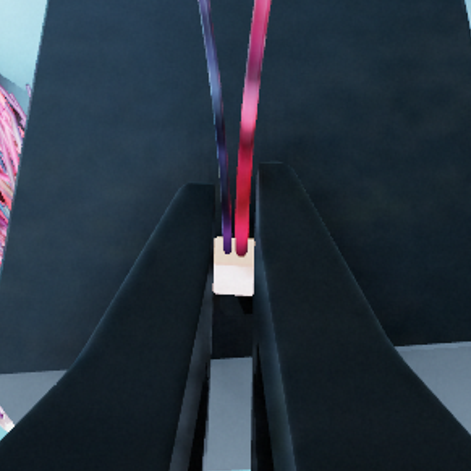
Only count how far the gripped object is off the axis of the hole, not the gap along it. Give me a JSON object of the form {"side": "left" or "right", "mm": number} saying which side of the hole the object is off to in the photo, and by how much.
{"side": "left", "mm": 2.5}
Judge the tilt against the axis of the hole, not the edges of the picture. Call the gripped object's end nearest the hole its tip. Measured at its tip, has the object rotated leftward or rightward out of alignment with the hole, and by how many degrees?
Leftward, 12°
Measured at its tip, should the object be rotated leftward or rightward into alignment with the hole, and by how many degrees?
Rightward, 12°
